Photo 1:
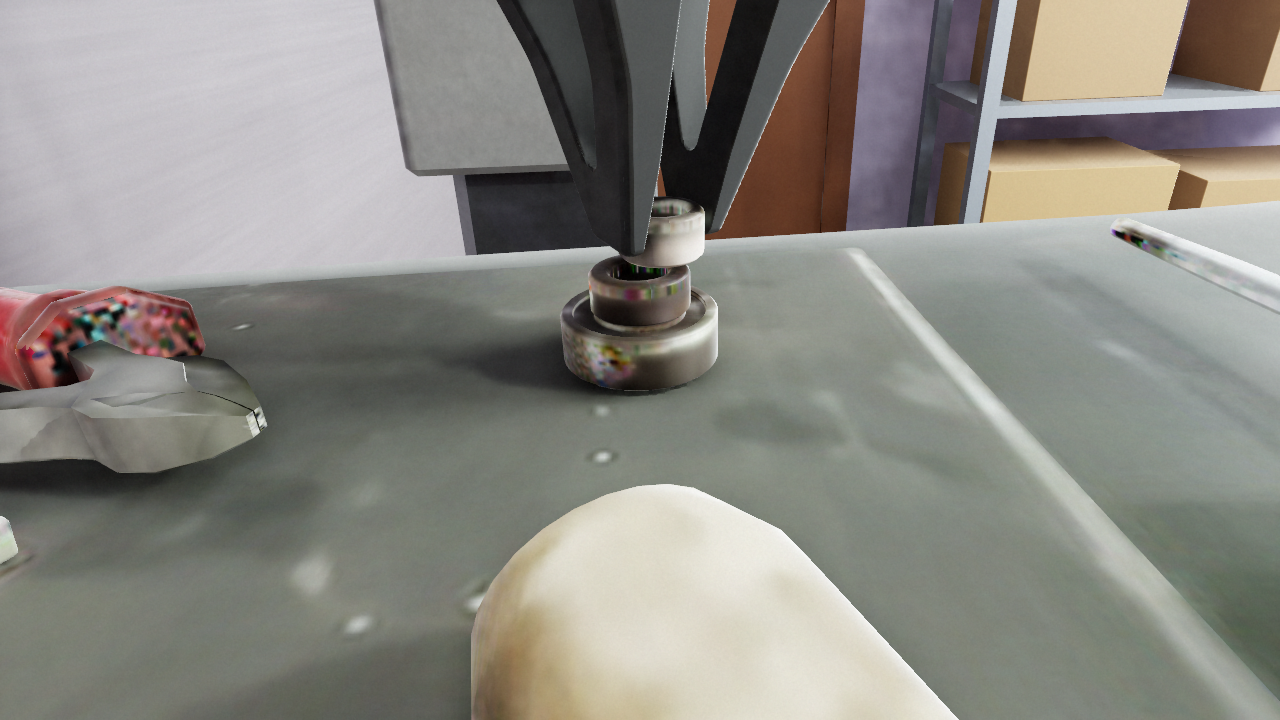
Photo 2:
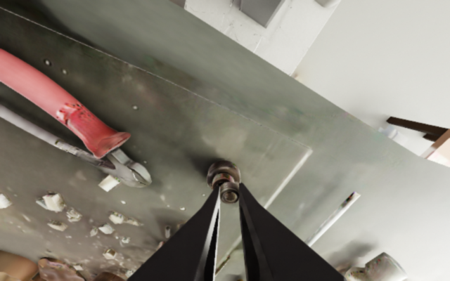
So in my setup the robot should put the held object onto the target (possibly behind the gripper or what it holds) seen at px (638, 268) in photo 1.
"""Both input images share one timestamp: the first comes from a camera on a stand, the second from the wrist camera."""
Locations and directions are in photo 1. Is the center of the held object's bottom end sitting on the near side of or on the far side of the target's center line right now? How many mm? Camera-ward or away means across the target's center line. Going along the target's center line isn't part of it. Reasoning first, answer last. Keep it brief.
Photo 1: leading end at (661, 254), target at (638, 268)
Photo 2: leading end at (229, 188), target at (223, 188)
Let g be the gap along the axis, d the offset away from photo 1's camera, and s the offset to the right in photo 1
s ≈ 4.3 mm
In photo 1 it looks 2.4 mm out along the axis: 0.94 g + 0.35 d - 0.01 s = 2.4
In photo 2 it looks 0.4 mm out along the axis: 0.66 g - 0.68 d + 0.31 s = 0.4
Solving: g = 1.5 mm, d = 2.9 mm
Answer: far side, 2.9 mm
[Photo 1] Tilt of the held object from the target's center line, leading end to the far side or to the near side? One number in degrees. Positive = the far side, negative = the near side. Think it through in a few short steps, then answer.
If it were straight, the held object would be seen about 70° from end-on
It's seen about 70° from end-on
Its tail end leans 70 - 70 = 0°
Answer: 0
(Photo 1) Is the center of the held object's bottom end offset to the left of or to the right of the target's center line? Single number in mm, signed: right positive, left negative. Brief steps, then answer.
Leading end at (661, 254), target at (638, 268)
Gap along the axis ≈ 1.5 mm
Pushed straight on, it lands at (661, 261)
Its miss has a component of 22.9 px right
Scale that way ≈ 5.34 px/mm
Offset = 22.9 / 5.34 = 4.3 mm
Answer: 4.3
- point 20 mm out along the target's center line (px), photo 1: (633, 159)
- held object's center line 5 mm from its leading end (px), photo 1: (660, 228)
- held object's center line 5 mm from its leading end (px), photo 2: (229, 193)
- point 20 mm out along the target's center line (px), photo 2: (222, 207)
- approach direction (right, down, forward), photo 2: [0.03, -0.39, 0.92]
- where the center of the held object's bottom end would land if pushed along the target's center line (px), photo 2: (229, 187)
